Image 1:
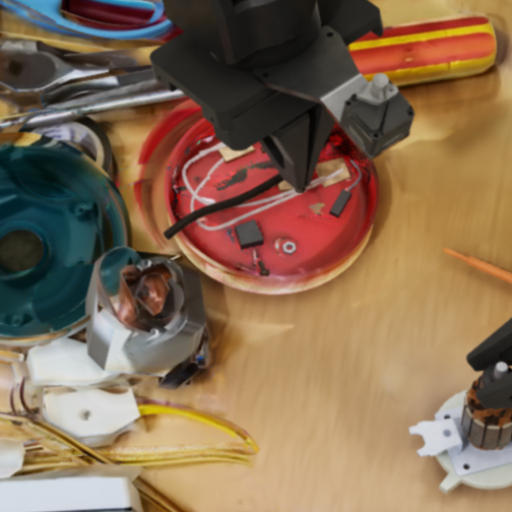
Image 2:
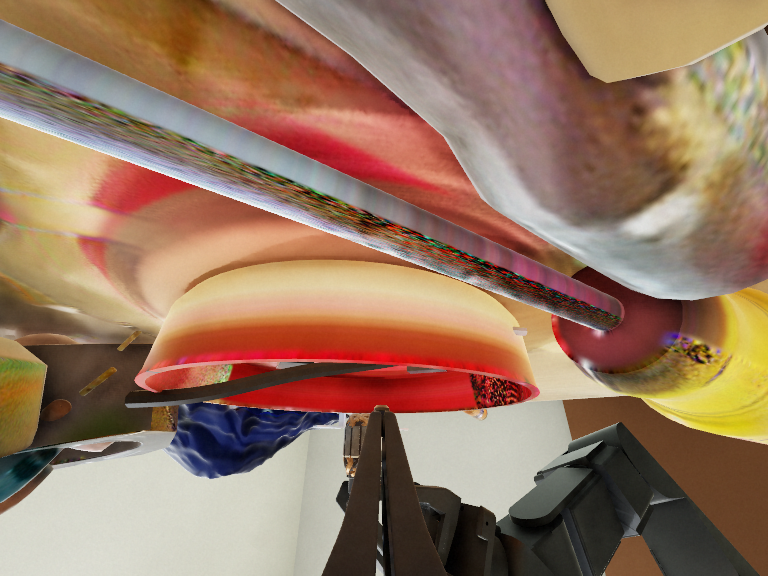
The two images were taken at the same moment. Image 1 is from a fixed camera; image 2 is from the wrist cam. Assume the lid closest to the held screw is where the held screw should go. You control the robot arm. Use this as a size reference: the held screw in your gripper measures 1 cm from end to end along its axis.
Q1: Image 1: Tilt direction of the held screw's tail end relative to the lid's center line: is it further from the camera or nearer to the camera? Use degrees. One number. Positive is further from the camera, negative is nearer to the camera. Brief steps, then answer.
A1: Leading end at (299, 190)
10 mm back along its center line: (299, 178)
If it were straight, that would be at (300, 179)
The difference has a component of 0.8 px further from the camera
At about 1.62 px/mm, that's 0.8 / 1.62 = 0.5 mm
Its tail end leans asin(0.5 / 10) = 3° that way, so its leading end points nearer to the camera
Final answer: 3
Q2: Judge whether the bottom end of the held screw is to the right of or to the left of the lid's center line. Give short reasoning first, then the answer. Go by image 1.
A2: Leading end at (299, 190), lid at (271, 188)
Gap along the axis ≈ 0.6 mm
Pushed straight in, it lands at (299, 190)
Its miss has a component of 28.2 px to the right
Scale that way ≈ 1.92 px/mm
Offset = 28.2 / 1.92 = 14.7 mm
Final answer: right
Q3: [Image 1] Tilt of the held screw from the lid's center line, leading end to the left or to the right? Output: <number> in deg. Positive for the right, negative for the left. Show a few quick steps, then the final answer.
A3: Leading end at (299, 190)
10 mm back along its center line: (299, 178)
If it were straight, that would be at (300, 179)
The difference has a component of 0.9 px to the left
At about 1.93 px/mm, that's 0.9 / 1.93 = 0.5 mm
Its tail end leans asin(0.5 / 10) = 3° that way, so its leading end points to the right
Final answer: 3
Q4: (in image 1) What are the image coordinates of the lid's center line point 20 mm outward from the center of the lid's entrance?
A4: (273, 167)
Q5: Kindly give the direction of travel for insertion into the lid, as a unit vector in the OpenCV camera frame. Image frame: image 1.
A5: [-0.01, 0.51, 0.86]
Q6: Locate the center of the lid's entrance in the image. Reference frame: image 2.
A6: (349, 399)
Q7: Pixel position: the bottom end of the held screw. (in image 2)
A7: (381, 405)
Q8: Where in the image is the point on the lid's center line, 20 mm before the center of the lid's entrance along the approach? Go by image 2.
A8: (345, 471)
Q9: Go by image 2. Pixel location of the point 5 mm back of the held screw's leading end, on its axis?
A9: (381, 420)
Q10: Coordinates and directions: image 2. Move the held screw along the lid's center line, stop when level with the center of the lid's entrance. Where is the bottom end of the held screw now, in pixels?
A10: (381, 403)
